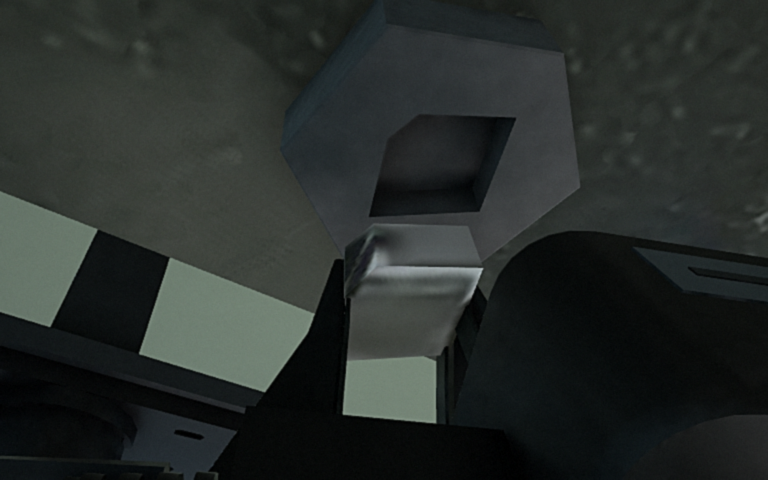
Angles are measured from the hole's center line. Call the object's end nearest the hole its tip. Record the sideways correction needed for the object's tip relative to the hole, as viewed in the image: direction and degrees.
Right, 2°

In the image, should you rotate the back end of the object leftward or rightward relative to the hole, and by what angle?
Leftward, 2°

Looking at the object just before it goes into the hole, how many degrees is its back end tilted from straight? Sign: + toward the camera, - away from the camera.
+11°

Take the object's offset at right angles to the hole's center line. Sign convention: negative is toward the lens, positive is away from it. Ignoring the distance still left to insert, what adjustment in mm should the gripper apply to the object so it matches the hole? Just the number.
-13.6

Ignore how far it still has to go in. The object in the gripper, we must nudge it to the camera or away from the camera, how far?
To the camera, 13.6 mm.

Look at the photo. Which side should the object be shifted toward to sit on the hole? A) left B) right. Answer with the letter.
B

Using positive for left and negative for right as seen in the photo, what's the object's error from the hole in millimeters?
+17.3 mm
